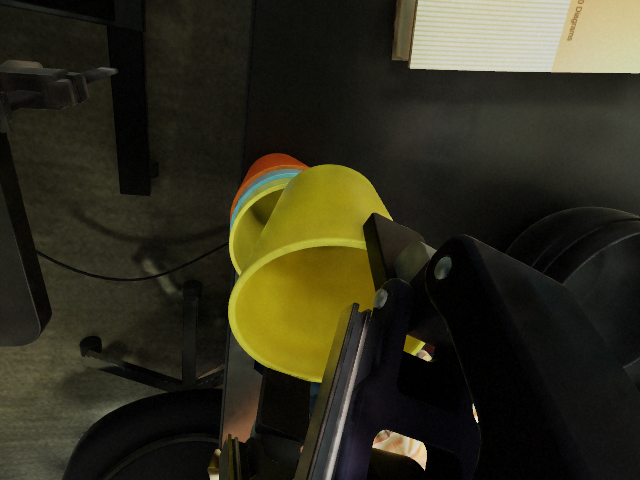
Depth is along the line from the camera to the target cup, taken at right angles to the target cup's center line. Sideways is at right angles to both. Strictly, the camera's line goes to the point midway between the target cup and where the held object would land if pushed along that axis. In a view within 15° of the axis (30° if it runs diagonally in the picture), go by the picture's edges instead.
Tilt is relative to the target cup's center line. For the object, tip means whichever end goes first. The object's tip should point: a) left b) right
a
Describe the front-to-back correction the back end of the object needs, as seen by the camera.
Leaning toward the camera
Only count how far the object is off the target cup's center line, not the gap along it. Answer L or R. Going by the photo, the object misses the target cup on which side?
R
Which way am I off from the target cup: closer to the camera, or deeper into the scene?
Closer to the camera.
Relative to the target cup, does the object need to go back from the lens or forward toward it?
Back from the lens, 18.0 mm.
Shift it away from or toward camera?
Away
